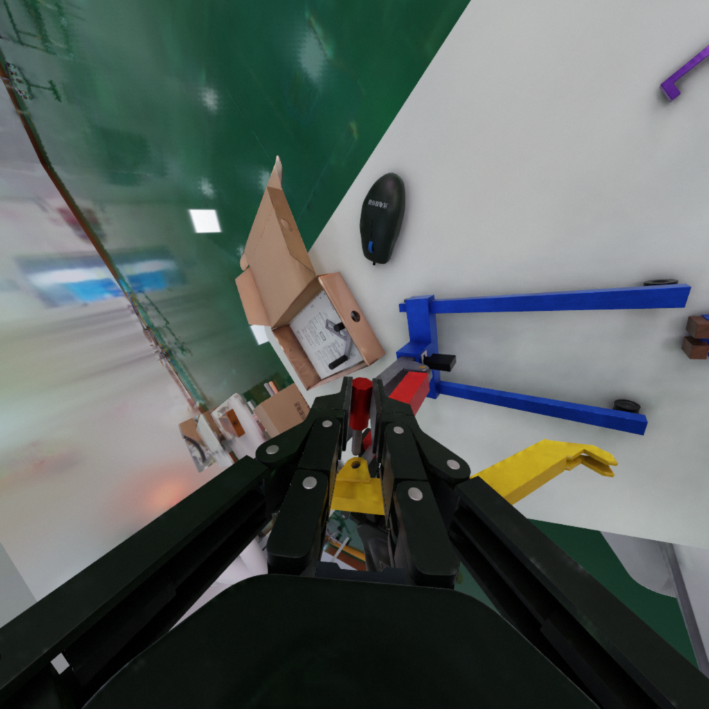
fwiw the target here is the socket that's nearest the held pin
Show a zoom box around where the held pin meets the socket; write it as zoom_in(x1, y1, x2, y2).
zoom_in(300, 410, 400, 510)
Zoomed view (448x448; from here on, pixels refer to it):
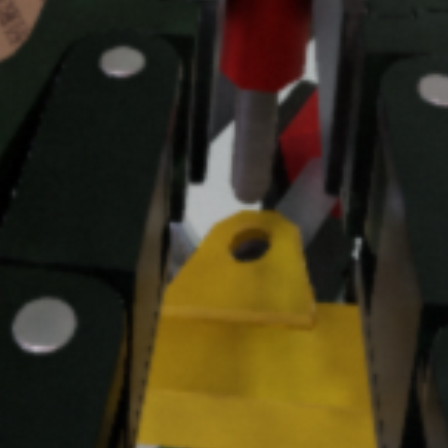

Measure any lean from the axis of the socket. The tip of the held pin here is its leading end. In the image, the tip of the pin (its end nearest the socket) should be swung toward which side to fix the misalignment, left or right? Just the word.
right

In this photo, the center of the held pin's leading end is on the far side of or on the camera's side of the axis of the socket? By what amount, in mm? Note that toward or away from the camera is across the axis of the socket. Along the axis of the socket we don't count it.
camera's side, 2 mm

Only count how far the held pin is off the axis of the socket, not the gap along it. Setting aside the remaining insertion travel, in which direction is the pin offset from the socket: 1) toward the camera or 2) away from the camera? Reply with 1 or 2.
1

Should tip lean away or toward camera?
toward

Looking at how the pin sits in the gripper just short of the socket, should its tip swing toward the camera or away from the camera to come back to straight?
Its tip should swing 9° toward the camera.

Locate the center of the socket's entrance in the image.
(249, 242)

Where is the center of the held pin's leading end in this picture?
(249, 192)

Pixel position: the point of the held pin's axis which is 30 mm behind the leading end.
(263, 38)

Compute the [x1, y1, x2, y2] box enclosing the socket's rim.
[228, 226, 269, 259]

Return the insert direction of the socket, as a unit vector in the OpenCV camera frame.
[0.18, 0.92, 0.34]

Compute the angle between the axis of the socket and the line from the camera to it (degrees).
45°
